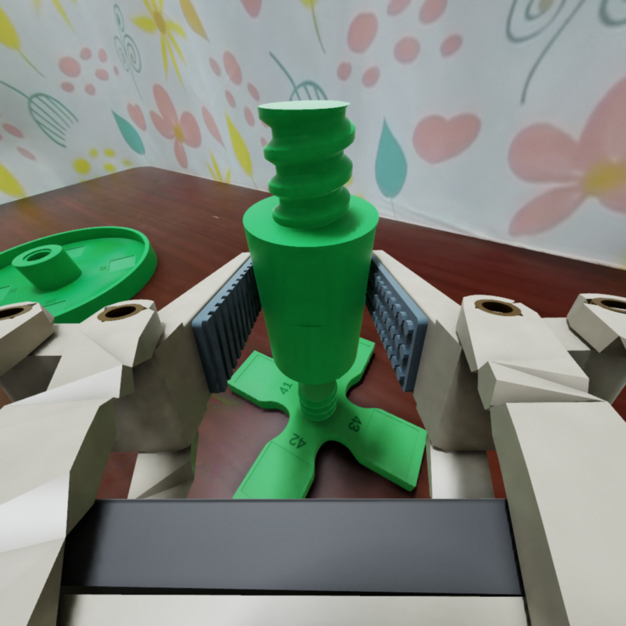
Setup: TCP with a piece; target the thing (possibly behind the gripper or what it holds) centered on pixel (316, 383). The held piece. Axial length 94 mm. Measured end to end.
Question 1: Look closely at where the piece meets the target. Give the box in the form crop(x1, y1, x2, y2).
crop(170, 190, 420, 440)
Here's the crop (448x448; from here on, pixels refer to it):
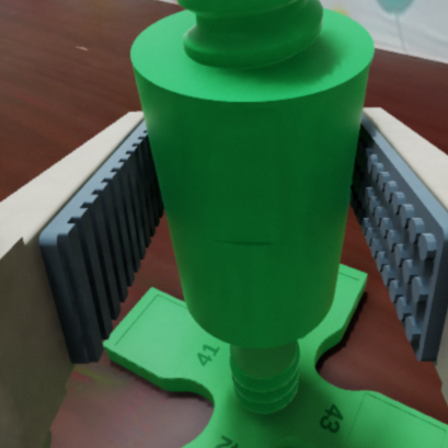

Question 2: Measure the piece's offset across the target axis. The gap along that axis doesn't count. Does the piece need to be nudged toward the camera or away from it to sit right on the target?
Toward it

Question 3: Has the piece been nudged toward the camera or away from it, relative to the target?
Away from it

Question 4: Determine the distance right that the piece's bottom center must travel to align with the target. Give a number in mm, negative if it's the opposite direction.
-0.2

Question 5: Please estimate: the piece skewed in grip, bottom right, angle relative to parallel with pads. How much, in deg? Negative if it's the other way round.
0

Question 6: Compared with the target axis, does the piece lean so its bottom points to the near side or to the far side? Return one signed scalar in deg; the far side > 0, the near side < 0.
-1

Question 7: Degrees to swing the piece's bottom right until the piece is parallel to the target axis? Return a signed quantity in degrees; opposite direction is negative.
1

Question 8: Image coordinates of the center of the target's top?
(262, 346)

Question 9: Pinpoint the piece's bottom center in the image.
(259, 280)

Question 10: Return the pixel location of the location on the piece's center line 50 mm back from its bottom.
(254, 125)

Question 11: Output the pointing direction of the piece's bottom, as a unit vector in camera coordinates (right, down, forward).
[0.02, 0.72, 0.69]

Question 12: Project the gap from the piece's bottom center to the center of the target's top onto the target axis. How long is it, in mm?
32.2 mm

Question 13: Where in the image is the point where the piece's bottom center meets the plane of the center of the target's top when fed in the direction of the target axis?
(262, 341)

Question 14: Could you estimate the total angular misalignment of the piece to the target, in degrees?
1 degree
